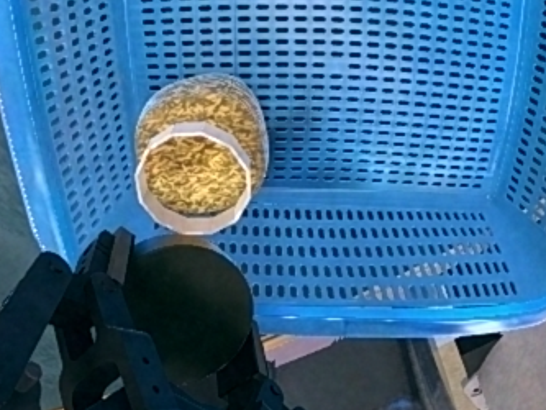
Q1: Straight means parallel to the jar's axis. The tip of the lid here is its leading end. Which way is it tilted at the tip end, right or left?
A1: left
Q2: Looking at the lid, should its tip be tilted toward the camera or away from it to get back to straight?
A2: toward
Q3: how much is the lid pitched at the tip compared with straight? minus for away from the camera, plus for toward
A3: -22°
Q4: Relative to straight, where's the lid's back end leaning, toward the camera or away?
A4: It's leaning toward the camera.
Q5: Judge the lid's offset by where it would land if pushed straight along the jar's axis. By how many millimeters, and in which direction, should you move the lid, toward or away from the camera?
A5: 30 mm toward the camera
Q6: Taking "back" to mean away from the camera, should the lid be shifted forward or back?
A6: forward
